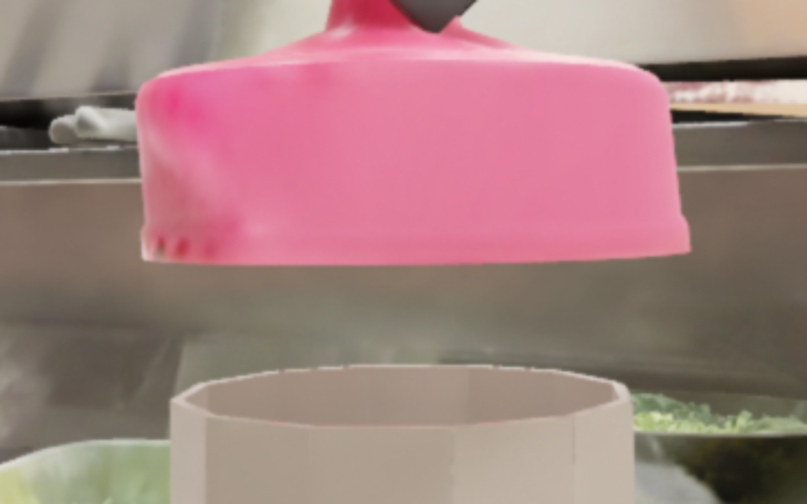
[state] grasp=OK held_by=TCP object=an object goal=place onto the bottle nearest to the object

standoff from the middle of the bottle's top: 16.8 mm
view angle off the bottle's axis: 82°
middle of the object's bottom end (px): (415, 252)
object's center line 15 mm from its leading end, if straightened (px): (414, 120)
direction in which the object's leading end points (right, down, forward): [0.02, 1.00, -0.06]

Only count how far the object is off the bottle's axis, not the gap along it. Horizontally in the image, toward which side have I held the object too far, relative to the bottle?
The right.

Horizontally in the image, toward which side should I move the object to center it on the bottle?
The left.
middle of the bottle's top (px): (403, 391)
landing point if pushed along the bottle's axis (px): (417, 402)
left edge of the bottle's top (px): (175, 393)

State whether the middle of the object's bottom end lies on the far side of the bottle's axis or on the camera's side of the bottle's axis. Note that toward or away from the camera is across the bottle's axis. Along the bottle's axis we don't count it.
camera's side
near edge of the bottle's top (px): (402, 428)
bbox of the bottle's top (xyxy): [174, 364, 632, 427]
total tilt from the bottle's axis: 0°
